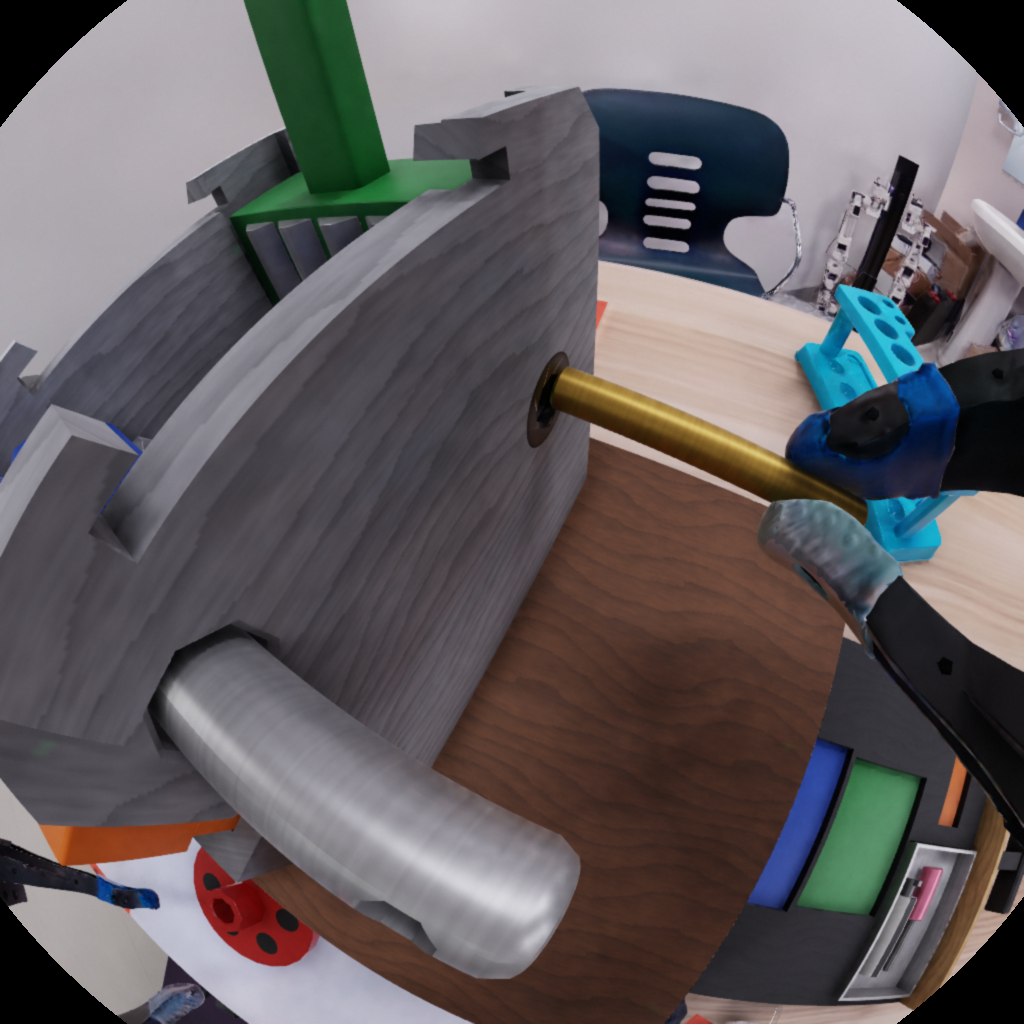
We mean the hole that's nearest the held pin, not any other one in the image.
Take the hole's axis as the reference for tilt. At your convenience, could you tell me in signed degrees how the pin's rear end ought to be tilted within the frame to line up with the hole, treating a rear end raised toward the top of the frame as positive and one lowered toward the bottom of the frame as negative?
+2°

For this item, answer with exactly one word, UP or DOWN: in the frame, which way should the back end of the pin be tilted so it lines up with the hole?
UP

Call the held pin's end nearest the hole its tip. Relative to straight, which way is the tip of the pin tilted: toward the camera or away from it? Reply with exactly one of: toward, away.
toward

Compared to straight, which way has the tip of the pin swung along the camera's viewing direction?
Toward the camera
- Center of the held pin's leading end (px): (558, 386)
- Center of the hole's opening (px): (548, 399)
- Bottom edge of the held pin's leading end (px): (550, 407)
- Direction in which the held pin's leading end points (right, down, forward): [-0.88, -0.40, 0.25]
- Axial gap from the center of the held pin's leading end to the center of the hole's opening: 0.8 mm
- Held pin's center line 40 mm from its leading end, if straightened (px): (774, 470)
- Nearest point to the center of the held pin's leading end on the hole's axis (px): (552, 401)
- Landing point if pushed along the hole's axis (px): (554, 385)
